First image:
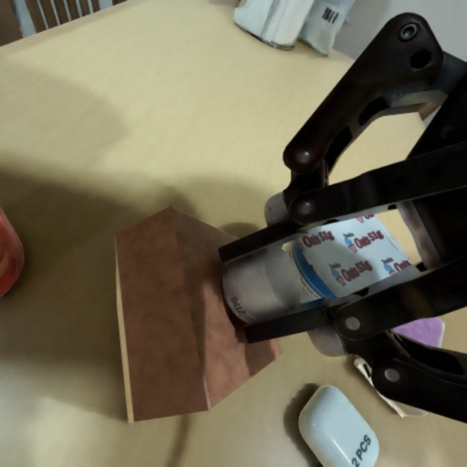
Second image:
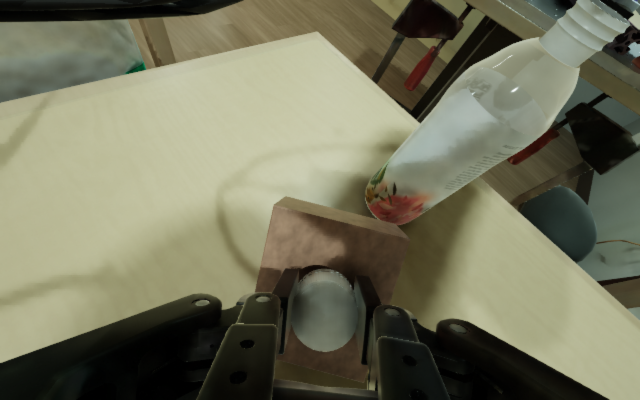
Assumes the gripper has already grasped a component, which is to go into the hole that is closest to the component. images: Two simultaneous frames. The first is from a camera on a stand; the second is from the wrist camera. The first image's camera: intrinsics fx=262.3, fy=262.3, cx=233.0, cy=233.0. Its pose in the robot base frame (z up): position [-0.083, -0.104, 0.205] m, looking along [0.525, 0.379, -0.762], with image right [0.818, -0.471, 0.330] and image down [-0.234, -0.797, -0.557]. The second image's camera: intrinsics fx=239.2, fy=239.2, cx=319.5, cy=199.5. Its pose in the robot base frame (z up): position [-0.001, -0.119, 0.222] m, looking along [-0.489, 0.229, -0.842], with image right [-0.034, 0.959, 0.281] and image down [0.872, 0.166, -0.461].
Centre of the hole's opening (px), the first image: (237, 300)
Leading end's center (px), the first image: (245, 289)
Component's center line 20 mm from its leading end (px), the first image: (278, 278)
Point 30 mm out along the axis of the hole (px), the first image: (295, 282)
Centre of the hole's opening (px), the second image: (317, 293)
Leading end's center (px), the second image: (324, 300)
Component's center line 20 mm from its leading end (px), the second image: (324, 313)
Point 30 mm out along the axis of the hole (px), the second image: (312, 331)
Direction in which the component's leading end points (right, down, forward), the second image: [0.02, 0.13, 0.99]
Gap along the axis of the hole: 0.56 cm
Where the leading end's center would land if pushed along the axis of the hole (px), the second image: (324, 294)
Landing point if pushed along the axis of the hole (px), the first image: (235, 292)
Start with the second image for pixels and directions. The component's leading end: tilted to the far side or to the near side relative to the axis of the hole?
Far side
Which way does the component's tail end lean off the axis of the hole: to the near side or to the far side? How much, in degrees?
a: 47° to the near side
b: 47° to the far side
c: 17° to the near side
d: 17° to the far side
c
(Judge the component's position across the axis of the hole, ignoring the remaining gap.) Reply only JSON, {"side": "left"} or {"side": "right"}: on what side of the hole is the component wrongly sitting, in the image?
{"side": "right"}
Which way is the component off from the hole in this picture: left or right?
right
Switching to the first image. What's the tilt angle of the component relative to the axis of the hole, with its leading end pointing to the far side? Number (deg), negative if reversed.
17
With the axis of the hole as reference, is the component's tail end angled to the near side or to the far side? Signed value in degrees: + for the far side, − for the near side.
-17
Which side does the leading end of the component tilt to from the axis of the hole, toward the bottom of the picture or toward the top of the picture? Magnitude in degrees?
0°
